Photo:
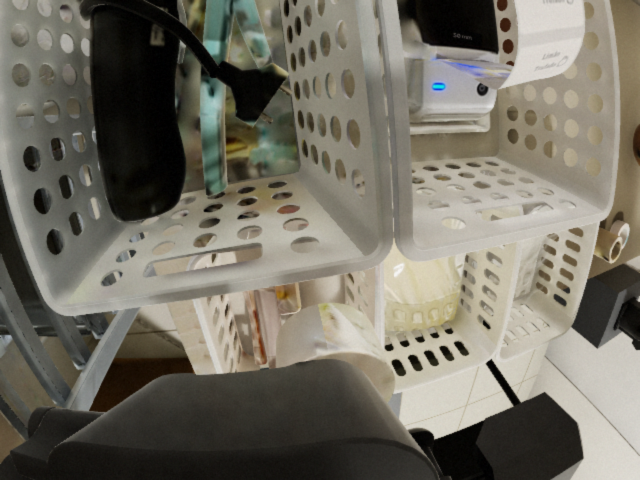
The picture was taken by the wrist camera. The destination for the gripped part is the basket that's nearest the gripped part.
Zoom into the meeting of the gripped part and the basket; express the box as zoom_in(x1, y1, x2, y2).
zoom_in(100, 60, 480, 440)
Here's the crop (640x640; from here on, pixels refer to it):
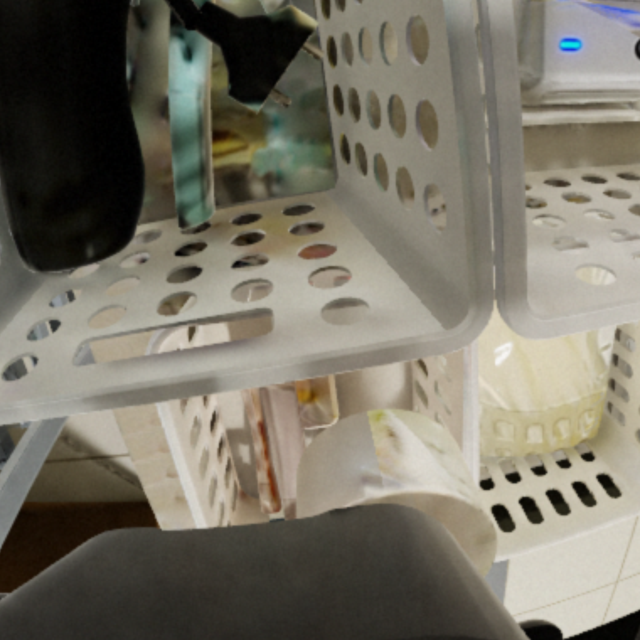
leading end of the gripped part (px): x=380, y=479
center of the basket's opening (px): x=330, y=483
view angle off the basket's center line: 40 degrees
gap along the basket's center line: 26 mm
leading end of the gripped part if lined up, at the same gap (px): x=337, y=526
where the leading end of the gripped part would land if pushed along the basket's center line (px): x=368, y=438
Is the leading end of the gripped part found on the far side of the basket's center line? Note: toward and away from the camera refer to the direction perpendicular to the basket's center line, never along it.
no
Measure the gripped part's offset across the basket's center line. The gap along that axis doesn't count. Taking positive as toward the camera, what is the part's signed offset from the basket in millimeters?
+19 mm
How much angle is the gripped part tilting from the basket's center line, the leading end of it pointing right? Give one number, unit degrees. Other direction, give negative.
2
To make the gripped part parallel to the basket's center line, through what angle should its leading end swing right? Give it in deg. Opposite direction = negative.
-2
